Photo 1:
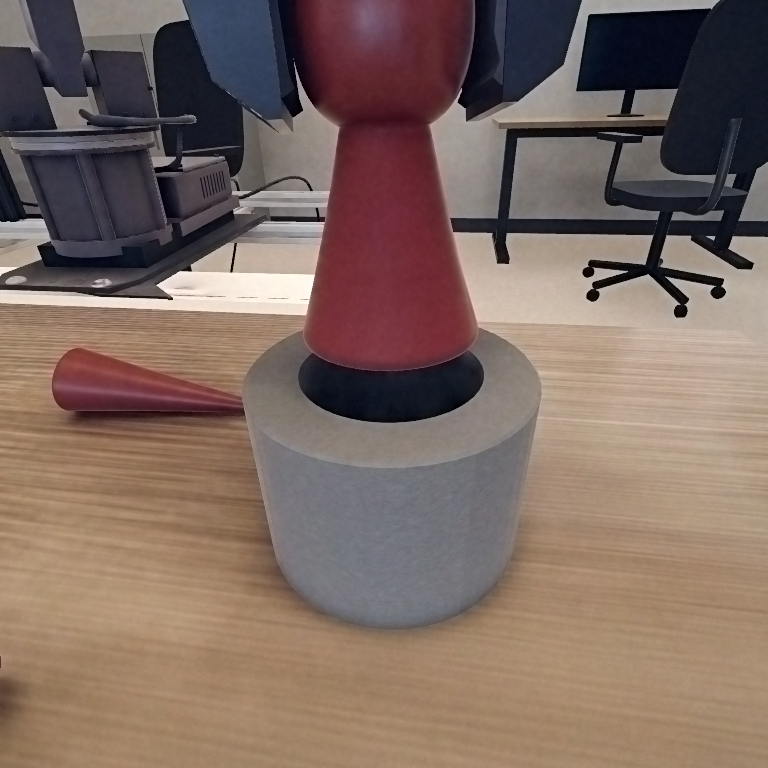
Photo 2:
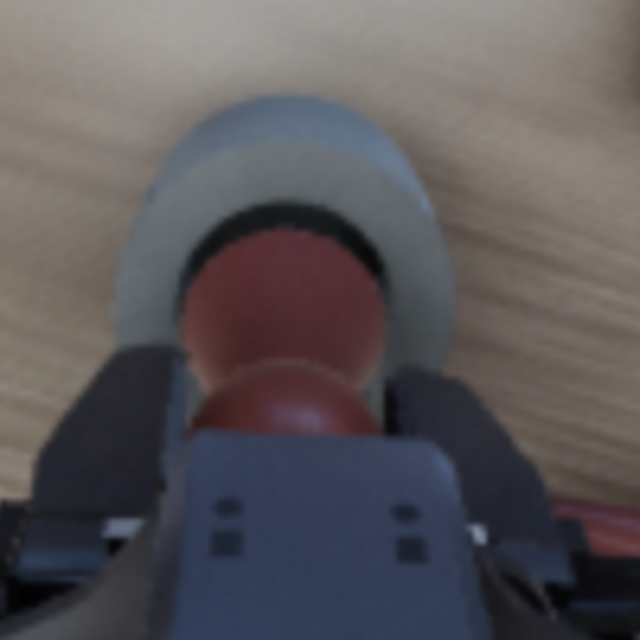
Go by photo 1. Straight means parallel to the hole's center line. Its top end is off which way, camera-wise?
Away from the camera.
